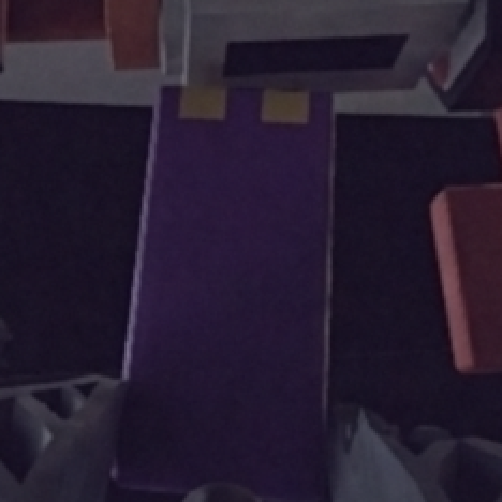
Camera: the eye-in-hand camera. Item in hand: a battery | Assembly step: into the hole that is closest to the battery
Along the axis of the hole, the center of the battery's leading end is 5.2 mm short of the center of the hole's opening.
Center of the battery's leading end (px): [248, 100]
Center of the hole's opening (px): [314, 56]
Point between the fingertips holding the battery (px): [225, 408]
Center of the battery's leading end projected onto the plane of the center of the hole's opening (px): [245, 66]

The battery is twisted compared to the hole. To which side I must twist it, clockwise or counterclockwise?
Clockwise

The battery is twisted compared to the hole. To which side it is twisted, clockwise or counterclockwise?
Counterclockwise

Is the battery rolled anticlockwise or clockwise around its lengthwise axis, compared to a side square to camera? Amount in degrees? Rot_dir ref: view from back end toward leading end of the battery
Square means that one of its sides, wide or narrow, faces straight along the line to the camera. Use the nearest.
Anticlockwise, 4.9°

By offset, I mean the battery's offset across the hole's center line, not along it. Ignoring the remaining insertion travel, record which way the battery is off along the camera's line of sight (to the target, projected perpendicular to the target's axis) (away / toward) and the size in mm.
Away, 1.2 mm

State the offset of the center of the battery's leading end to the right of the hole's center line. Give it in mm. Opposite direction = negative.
-9.8

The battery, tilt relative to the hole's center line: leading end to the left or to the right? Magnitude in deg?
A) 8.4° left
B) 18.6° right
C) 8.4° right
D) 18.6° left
C

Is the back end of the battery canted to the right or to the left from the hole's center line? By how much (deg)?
Left, 8.4°

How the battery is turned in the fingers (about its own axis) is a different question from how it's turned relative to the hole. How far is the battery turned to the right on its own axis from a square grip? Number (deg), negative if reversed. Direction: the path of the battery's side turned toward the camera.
-7.7

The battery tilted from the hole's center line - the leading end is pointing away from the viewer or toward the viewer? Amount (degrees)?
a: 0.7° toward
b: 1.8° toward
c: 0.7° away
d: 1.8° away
d
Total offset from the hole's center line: 9.9 mm
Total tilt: 8.6°
